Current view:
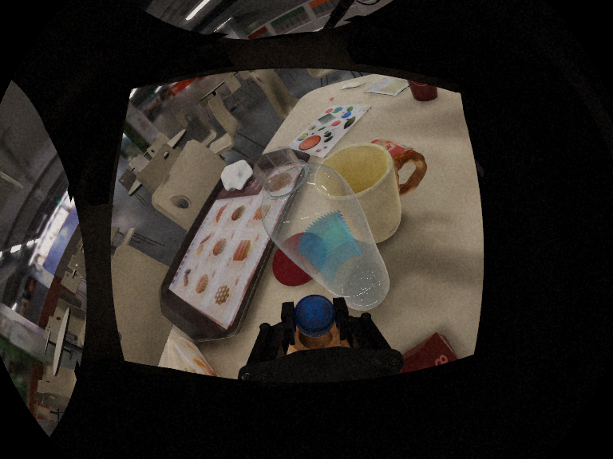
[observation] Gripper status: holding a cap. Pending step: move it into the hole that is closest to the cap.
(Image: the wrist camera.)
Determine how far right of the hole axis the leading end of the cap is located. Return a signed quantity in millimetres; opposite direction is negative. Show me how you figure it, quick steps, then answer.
Leading end at (314, 319), hole at (315, 333)
Gap along the axis ≈ 34.8 mm
Pushed straight in, it lands at (315, 335)
Its miss has a component of 0.2 px left
Scale that way ≈ 1.07 px/mm
Offset = 0.2 / 1.07 = 0.2 mm
So: -0.2

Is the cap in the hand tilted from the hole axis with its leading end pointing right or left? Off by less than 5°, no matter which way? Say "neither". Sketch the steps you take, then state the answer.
Leading end at (314, 319)
10 mm back along its center line: (314, 315)
If it were straight, that would be at (314, 313)
The difference has a component of 0.1 px left
At about 1.3 px/mm, that's 0.1 / 1.3 = 0.1 mm
Its rear end leans asin(0.1 / 10) = 1° that way, so its leading end points right
So: neither

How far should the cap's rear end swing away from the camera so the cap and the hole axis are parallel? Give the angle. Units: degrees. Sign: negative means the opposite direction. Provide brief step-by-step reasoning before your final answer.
Leading end at (314, 319)
10 mm back along its center line: (314, 315)
If it were straight, that would be at (314, 313)
The difference has a component of 1.4 px closer to the camera
At about 1.12 px/mm, that's 1.4 / 1.12 = 1.2 mm
Its rear end leans asin(1.2 / 10) = 7° that way, so its leading end points farther from the camera
So: 7
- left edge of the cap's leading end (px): (295, 319)
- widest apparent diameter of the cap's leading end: 39 px
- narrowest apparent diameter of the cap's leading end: 35 px
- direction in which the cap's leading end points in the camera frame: [0.05, 0.68, 0.74]
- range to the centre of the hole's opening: 22.1 cm
